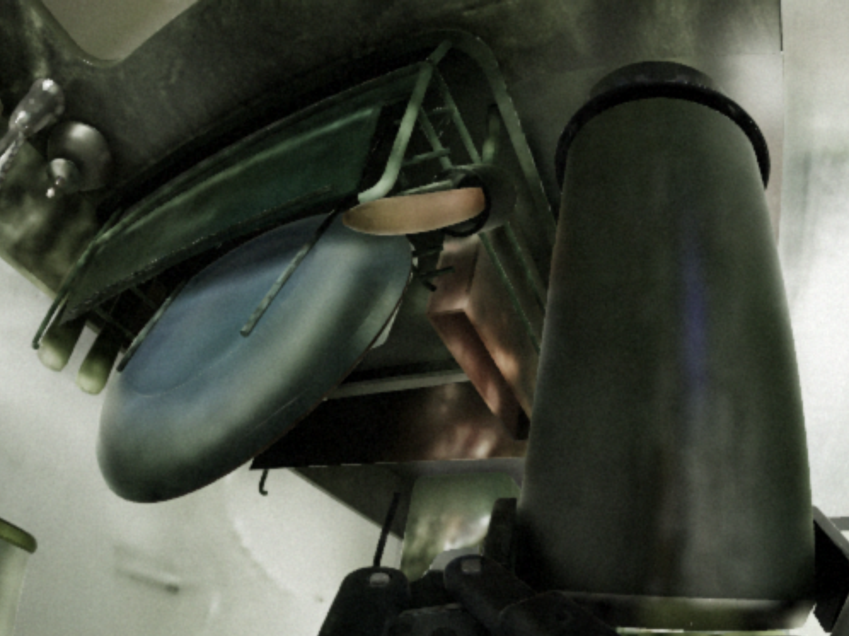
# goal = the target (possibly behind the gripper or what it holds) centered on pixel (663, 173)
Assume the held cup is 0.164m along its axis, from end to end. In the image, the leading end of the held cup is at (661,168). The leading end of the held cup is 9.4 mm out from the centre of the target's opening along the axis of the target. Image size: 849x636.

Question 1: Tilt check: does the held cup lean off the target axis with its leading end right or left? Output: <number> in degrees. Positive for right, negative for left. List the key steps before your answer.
Leading end at (661,168)
50 mm back along its center line: (667,275)
If it were straight, that would be at (670,256)
The difference has a component of 4.1 px left
At about 3.1 px/mm, that's 4.1 / 3.1 = 1.3 mm
Its rear end leans asin(1.3 / 50) = 1° that way, so its leading end points right
So: 1
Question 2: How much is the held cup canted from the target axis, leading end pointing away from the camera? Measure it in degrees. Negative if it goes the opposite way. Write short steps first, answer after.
Leading end at (661,168)
50 mm back along its center line: (667,275)
If it were straight, that would be at (670,256)
The difference has a component of 20.0 px away from the camera
At about 2.17 px/mm, that's 20.0 / 2.17 = 9.2 mm
Its rear end leans asin(9.2 / 50) = 11° that way, so its leading end points towards the camera
So: -11
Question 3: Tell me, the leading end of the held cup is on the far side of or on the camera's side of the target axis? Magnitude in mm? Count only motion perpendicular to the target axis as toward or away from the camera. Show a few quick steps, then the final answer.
Leading end at (661,168), target at (663,173)
Gap along the axis ≈ 9.4 mm
Pushed straight in, it lands at (660,155)
Its miss has a component of 18.1 px towards the camera
Scale that way ≈ 2.02 px/mm
Offset = 18.1 / 2.02 = 9.0 mm
So: 9.0 mm to the camera's side
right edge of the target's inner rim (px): (765,170)
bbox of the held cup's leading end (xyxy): [567, 96, 755, 225]
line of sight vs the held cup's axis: 45 degrees
